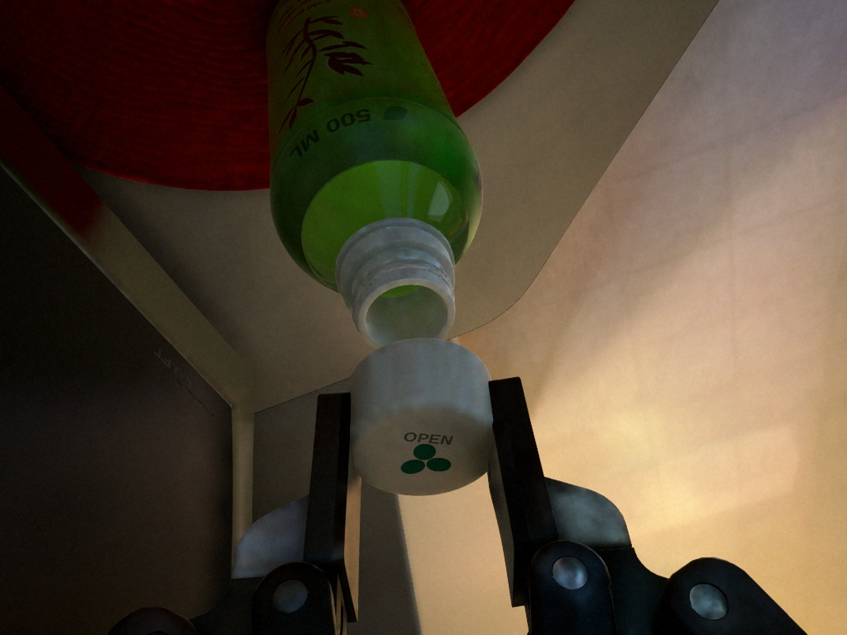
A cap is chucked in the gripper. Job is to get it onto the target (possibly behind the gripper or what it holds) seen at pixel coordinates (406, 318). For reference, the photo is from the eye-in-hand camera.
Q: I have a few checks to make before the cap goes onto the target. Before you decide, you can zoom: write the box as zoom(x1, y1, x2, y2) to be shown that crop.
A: zoom(250, 150, 620, 520)
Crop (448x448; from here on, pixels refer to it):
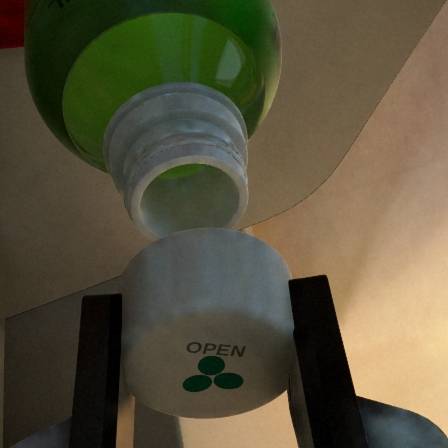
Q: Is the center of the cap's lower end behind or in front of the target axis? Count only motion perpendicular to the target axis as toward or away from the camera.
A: In front
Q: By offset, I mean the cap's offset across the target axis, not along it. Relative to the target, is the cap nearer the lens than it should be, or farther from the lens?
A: Nearer
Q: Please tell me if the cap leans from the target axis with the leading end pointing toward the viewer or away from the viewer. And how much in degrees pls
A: 1° toward
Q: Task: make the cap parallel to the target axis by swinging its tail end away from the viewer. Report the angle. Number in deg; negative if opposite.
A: -1
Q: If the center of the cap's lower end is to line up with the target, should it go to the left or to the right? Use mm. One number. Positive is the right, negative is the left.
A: 0.7
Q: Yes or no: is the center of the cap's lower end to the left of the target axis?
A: Yes
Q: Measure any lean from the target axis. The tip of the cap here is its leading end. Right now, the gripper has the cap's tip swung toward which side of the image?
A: Right
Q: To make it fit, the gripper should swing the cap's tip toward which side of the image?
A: Left
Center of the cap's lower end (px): (205, 287)
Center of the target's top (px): (189, 204)
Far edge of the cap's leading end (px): (218, 340)
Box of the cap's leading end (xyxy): [118, 223, 291, 342]
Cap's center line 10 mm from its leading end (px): (208, 332)
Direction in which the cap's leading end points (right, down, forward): [-0.06, -0.67, 0.74]
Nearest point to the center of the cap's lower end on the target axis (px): (216, 315)
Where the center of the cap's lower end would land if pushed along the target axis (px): (179, 176)
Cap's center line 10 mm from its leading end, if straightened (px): (215, 330)
